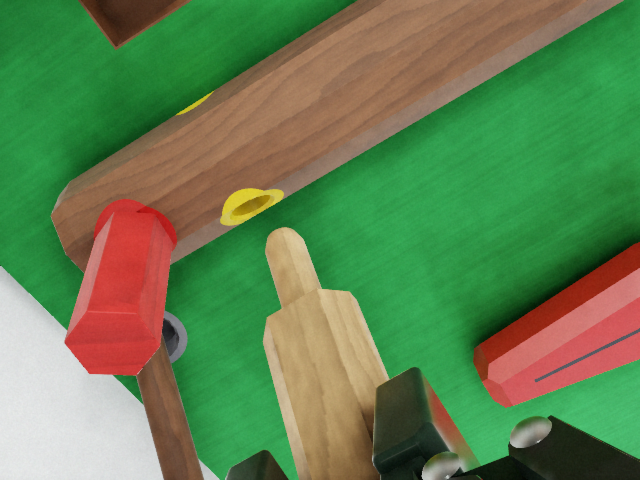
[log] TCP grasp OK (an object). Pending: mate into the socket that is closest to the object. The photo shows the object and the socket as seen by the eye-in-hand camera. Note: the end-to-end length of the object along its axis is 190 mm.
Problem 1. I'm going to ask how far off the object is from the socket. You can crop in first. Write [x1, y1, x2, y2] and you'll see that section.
[190, 120, 440, 370]
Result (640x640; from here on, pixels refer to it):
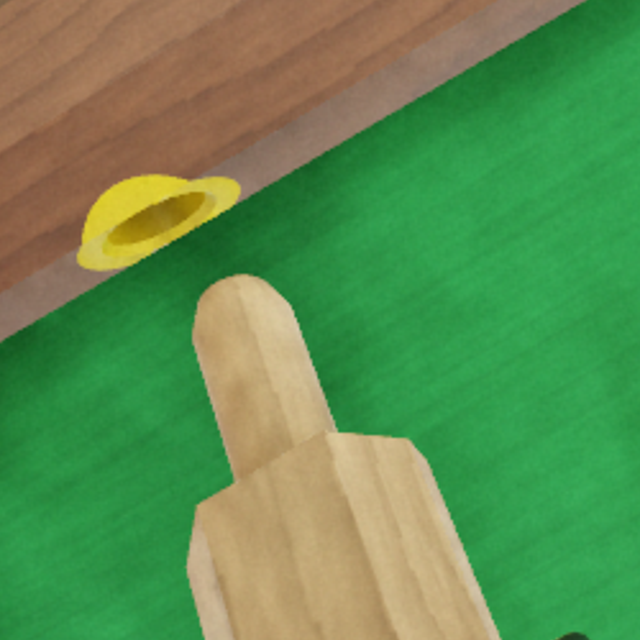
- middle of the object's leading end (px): [235, 303]
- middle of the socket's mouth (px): [159, 223]
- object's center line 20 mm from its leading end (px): [298, 490]
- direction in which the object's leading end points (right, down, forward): [-0.26, -0.66, 0.71]
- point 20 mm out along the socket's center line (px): [267, 449]
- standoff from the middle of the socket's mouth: 8.6 mm
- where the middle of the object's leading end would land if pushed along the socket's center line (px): [189, 208]

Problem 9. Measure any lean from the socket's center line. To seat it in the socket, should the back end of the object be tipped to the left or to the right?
right

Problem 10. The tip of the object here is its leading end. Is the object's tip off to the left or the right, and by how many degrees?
The right, 5°

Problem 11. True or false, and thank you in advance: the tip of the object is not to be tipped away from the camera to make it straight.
True

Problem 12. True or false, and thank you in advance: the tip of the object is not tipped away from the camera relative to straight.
False
